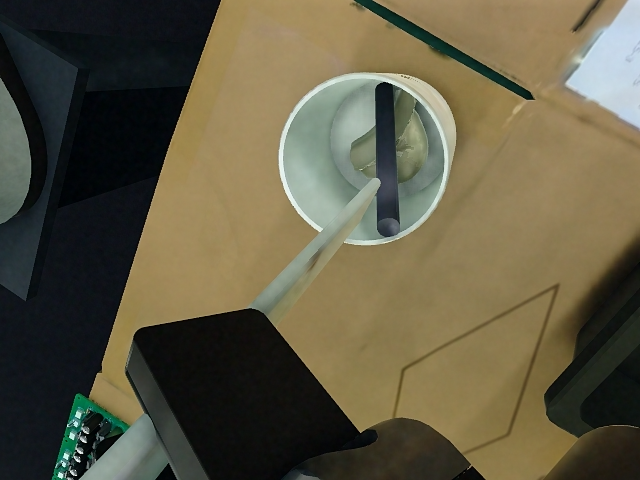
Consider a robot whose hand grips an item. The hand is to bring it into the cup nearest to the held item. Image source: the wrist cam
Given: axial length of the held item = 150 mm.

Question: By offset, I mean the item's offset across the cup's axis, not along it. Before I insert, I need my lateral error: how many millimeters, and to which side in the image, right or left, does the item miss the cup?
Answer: 12.9 mm, right

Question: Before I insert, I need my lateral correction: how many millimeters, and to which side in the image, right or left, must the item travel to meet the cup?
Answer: 12.9 mm, left

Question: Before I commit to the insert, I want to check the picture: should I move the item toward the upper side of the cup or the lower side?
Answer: Move it toward the upper side in the picture.

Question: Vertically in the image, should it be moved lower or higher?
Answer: Higher
